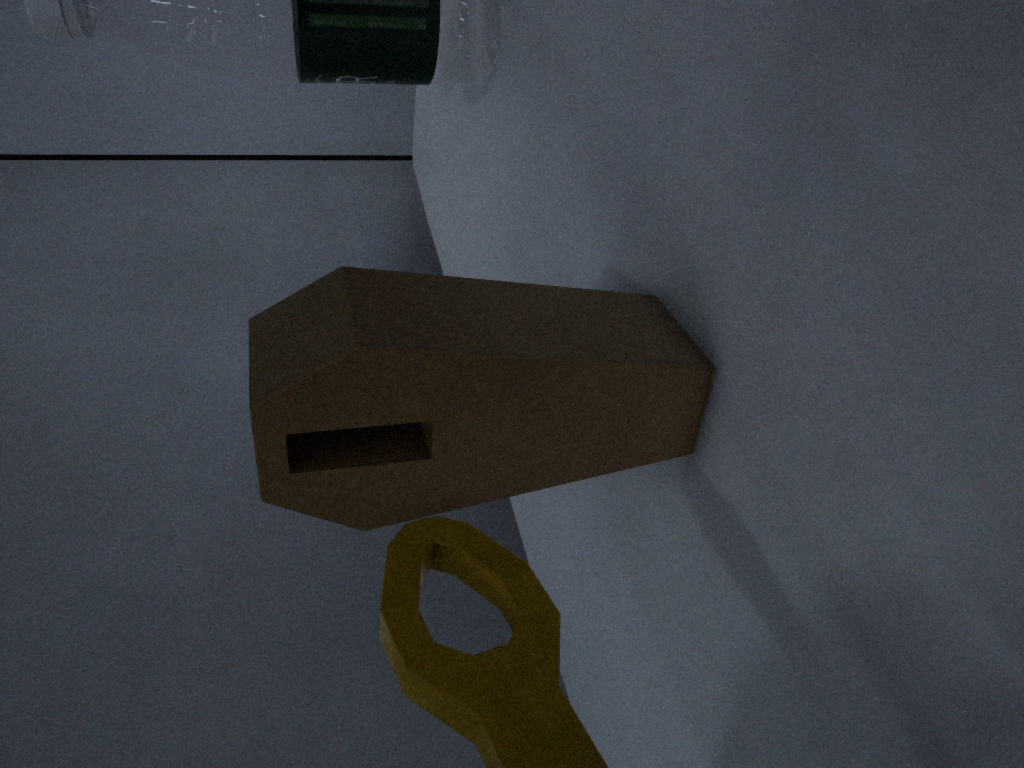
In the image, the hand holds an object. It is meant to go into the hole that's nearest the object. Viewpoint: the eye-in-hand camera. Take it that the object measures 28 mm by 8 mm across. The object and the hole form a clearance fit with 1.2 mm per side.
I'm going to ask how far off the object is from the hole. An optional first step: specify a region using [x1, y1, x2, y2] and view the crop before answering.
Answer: [150, 348, 570, 768]
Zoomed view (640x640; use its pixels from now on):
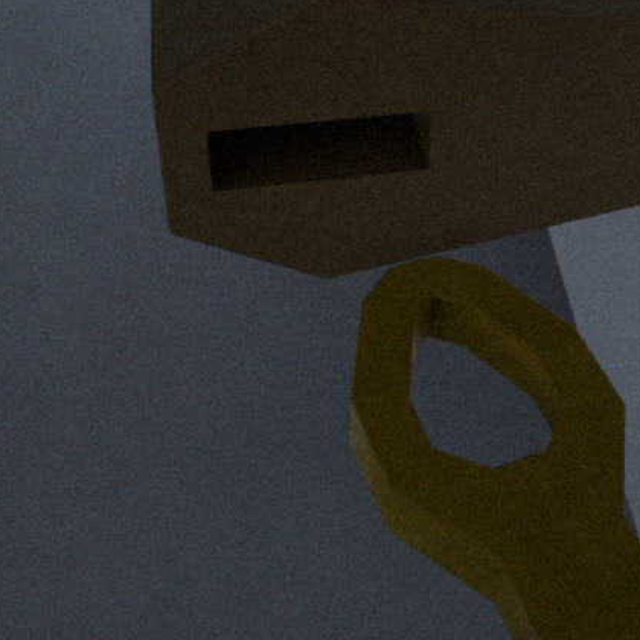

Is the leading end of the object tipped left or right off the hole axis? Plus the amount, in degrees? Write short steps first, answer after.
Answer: Leading end at [410, 282]
30 mm back along its center line: [513, 473]
If it were straight, that would be at [457, 479]
The difference has a component of 57.2 px right
At about 9.39 px/mm, that's 57.2 / 9.39 = 6.1 mm
Its back end leans asin(6.1 / 30) = 12° that way, so its leading end points left
Answer: left, 12°

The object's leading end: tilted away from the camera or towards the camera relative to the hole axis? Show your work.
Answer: If it were straight, the object would be seen about 45° from end-on
It's seen about 51° from end-on
Its back end leans 51 - 45 = 6° away from the camera, so its leading end points towards the camera
Answer: towards

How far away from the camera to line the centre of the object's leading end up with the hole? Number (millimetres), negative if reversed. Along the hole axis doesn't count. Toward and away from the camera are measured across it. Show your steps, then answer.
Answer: Leading end at [410, 282], hole at [322, 151]
Gap along the axis ≈ 26.7 mm
Pushed straight in, it lands at [379, 150]
Its miss has a component of 11.3 px away from the camera
Scale that way ≈ 5.54 px/mm
Offset = 11.3 / 5.54 = 2.0 mm
Answer: -2.0

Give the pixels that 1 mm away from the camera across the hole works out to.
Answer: 5.6

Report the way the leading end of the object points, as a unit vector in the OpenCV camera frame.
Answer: [-0.45, -0.57, 0.69]

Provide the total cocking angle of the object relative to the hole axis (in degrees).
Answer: 13°
